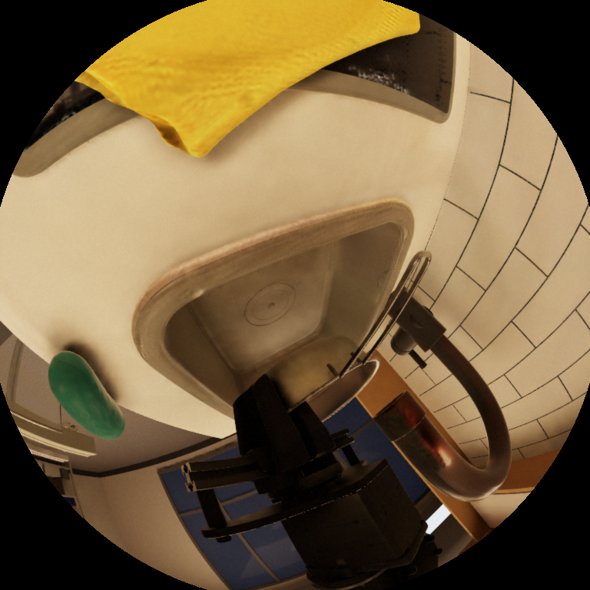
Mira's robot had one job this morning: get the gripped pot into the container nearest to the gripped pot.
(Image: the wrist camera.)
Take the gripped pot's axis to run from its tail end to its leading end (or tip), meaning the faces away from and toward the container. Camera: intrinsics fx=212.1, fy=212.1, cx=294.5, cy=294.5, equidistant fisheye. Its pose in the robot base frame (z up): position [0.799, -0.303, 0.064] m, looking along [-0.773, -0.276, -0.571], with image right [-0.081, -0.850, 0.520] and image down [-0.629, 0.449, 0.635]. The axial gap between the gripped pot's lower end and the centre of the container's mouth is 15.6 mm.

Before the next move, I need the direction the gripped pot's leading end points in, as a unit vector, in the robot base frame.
[-0.09, 0.01, -1.00]
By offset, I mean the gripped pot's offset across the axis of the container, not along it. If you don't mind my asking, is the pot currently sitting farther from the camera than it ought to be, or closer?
closer
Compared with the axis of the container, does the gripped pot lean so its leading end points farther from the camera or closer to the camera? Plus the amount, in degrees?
Farther, 5°
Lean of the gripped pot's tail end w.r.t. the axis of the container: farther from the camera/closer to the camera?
Closer
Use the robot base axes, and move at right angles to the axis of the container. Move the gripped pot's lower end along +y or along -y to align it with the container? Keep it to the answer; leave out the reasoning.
-y
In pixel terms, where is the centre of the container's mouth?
[309, 358]
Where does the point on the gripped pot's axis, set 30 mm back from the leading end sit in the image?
[325, 410]
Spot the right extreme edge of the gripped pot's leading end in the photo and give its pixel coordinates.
[347, 342]
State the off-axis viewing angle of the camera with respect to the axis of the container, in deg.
71°
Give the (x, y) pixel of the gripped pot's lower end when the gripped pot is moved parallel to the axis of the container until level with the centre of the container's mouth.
[289, 361]
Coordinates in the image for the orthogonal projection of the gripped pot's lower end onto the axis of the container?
[320, 372]
